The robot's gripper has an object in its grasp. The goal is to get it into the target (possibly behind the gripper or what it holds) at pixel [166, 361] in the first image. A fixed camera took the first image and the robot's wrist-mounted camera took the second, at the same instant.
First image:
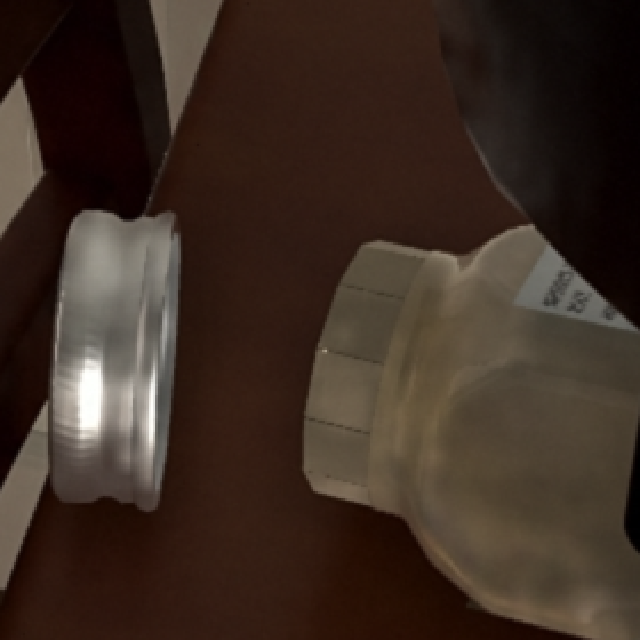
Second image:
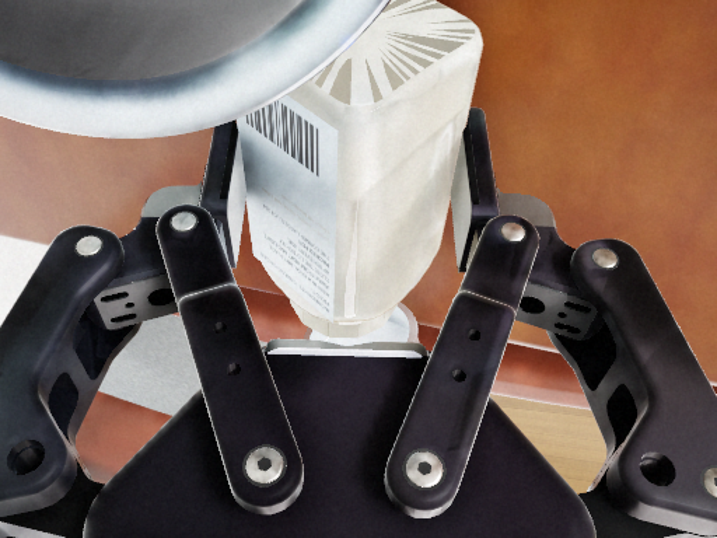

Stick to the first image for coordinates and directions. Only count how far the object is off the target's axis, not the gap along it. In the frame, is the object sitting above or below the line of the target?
Above
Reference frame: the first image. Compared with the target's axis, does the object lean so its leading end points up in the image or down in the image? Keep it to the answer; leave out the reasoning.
Up
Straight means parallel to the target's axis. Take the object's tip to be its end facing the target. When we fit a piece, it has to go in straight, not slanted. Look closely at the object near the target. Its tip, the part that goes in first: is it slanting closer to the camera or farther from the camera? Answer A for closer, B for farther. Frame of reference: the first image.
B
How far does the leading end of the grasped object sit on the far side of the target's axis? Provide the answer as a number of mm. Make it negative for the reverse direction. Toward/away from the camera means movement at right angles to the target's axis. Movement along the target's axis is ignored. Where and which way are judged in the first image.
-4
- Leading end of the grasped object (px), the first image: (346, 364)
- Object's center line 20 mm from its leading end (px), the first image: (488, 398)
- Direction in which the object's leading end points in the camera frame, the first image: [-0.95, -0.21, 0.22]
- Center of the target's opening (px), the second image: (358, 334)
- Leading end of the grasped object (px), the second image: (344, 292)
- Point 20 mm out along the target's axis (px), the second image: (346, 293)
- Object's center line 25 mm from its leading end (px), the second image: (346, 244)
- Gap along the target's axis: 24 mm
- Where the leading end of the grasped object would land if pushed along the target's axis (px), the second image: (359, 343)
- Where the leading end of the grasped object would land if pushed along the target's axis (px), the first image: (165, 353)
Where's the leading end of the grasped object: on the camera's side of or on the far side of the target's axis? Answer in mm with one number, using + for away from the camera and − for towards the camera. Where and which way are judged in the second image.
-4
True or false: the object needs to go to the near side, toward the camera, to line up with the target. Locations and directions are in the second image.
False
